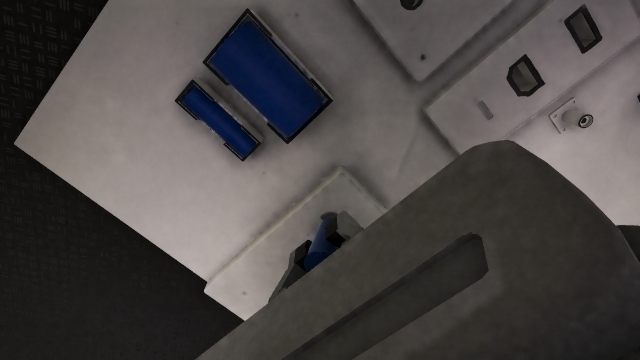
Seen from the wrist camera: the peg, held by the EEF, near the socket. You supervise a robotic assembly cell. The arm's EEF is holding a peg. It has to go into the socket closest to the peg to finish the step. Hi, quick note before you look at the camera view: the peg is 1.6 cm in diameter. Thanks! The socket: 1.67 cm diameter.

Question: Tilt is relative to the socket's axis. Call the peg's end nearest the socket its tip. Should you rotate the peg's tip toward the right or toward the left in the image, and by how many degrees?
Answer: Toward the left, 8.9°

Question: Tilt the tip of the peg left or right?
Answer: Left

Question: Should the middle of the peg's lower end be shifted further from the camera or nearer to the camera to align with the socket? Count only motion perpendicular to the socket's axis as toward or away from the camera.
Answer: Further

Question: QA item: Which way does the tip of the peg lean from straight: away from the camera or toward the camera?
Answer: The tip leans 10.5° away from the camera.

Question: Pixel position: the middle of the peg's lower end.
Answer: (331, 229)

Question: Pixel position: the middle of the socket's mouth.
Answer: (330, 222)

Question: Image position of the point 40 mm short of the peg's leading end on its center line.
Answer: (321, 257)

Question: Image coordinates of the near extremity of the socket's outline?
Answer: (329, 212)

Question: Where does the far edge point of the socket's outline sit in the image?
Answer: (330, 232)

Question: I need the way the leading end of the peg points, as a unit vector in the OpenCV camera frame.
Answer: [0.17, -0.23, 0.96]

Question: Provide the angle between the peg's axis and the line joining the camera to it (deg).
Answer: 23.9 degrees

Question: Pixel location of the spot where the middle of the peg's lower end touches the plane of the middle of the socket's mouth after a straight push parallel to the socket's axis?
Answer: (330, 220)

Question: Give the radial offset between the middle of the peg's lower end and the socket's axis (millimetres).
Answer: 2 mm
